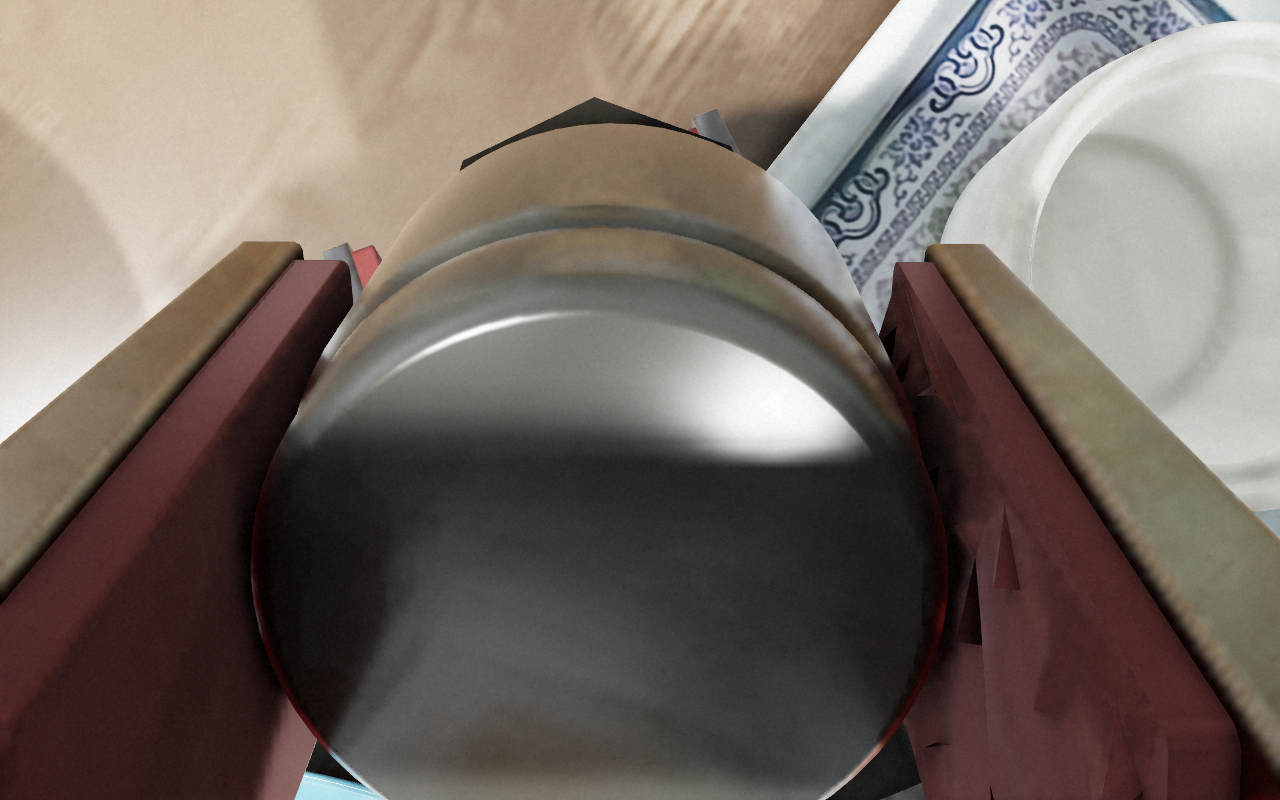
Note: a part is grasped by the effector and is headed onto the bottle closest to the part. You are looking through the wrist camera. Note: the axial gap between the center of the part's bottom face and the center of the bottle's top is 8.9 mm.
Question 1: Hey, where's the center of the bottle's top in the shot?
[607, 286]
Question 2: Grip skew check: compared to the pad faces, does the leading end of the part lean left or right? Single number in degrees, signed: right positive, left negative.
0
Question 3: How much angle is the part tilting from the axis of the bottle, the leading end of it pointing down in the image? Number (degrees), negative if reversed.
-21
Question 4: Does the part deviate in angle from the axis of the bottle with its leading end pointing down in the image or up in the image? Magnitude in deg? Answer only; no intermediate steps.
21 degrees up
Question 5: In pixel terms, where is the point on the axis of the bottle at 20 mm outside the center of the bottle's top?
[630, 273]
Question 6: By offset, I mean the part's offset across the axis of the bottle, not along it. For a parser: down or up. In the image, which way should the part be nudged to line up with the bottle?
up
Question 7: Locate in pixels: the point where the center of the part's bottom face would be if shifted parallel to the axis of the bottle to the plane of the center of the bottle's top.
[606, 371]
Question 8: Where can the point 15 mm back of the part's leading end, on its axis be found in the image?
[607, 488]
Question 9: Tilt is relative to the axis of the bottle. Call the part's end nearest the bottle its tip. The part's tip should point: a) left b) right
a
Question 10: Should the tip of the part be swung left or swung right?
It should be swung left.
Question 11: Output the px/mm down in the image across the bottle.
14.6
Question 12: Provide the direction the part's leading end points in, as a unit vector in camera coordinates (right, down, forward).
[0.01, -0.40, 0.92]
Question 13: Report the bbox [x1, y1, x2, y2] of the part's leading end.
[364, 123, 867, 591]
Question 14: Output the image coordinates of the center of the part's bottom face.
[615, 375]
